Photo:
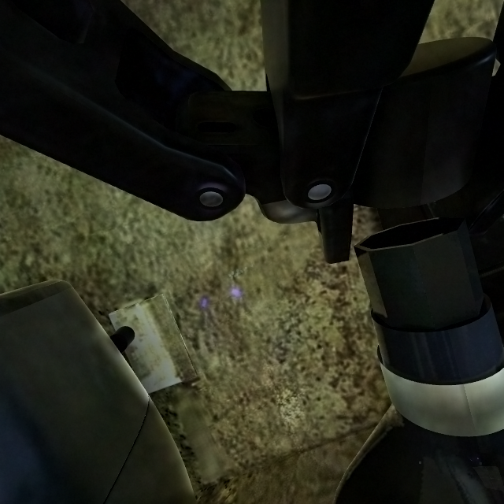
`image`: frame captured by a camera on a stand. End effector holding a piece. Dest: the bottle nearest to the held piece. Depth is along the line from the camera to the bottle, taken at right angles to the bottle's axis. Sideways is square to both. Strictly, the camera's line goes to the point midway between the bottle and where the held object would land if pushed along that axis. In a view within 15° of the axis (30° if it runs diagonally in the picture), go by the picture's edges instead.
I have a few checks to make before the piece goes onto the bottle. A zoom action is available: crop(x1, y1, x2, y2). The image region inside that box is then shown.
crop(264, 70, 504, 310)
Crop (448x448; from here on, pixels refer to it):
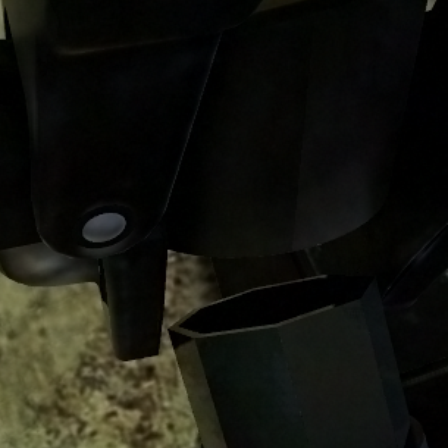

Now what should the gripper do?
Tilt the piece's back end 13° left and 26° farther from the camera, pivoting on its lower end. Then slide it straight on.

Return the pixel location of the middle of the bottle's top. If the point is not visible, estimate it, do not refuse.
(263, 304)

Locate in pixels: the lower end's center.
(244, 195)

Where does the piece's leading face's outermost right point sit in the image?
(382, 176)

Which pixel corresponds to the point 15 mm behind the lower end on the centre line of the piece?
(247, 84)

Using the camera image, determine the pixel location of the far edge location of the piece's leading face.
(243, 148)

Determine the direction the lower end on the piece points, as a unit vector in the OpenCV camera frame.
[0.28, 0.75, 0.60]

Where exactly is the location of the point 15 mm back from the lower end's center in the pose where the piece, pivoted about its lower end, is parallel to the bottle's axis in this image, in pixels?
(215, 89)

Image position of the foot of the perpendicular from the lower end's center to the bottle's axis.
(234, 199)
